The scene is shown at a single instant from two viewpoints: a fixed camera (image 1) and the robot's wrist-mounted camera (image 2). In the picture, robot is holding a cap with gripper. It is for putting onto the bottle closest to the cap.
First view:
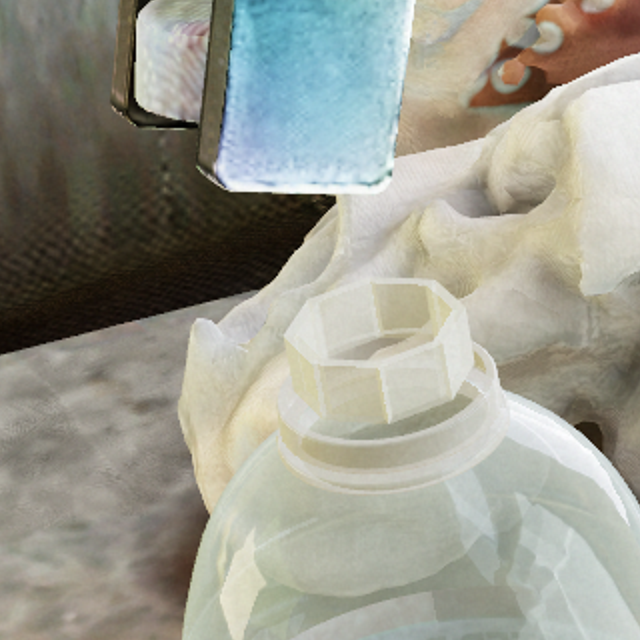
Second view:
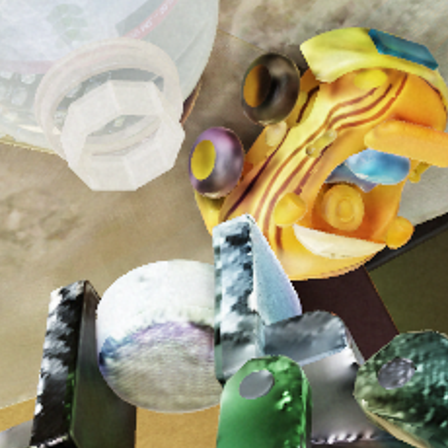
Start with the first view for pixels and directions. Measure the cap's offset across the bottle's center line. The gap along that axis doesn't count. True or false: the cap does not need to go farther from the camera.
True
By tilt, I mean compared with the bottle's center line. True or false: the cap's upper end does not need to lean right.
true
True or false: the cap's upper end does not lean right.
false
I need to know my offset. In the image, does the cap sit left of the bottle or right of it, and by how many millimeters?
Left of it, 9 mm
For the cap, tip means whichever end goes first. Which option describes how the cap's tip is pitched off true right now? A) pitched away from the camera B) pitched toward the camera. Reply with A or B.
B
